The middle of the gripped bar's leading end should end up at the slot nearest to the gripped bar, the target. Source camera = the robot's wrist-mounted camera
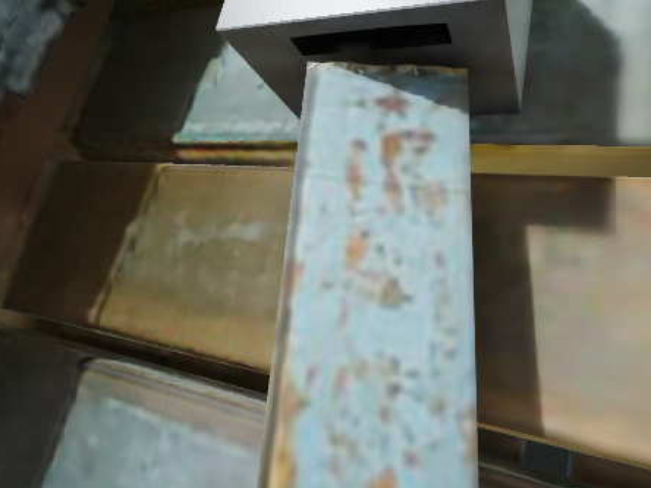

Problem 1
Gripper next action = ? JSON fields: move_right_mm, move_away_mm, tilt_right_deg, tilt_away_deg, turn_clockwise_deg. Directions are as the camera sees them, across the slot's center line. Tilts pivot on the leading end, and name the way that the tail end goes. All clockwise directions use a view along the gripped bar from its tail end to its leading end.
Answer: {"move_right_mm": -6.7, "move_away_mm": -5.2, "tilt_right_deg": -7, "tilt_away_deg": 5, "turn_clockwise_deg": -20}

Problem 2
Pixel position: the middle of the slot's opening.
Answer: (367, 40)

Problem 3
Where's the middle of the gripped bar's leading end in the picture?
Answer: (386, 69)

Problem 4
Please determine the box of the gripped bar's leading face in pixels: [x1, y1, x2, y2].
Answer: [307, 58, 468, 80]

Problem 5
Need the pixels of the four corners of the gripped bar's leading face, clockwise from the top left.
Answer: (307, 58), (468, 63), (463, 80), (310, 75)

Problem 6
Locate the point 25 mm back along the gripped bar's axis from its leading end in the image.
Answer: (382, 151)

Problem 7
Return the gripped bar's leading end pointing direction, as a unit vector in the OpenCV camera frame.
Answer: [0.07, -0.93, 0.36]

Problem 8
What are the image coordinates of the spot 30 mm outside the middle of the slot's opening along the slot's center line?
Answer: (344, 142)

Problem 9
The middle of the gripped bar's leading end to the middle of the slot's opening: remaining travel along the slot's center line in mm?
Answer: 4.0 mm

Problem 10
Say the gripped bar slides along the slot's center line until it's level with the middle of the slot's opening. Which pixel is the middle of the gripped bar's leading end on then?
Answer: (389, 57)

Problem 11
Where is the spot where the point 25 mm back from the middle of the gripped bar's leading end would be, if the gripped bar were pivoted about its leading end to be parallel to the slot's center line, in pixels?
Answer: (369, 152)

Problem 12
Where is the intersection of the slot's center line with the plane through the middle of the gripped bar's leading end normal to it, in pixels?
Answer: (364, 53)

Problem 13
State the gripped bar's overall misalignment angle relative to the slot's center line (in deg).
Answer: 9 deg
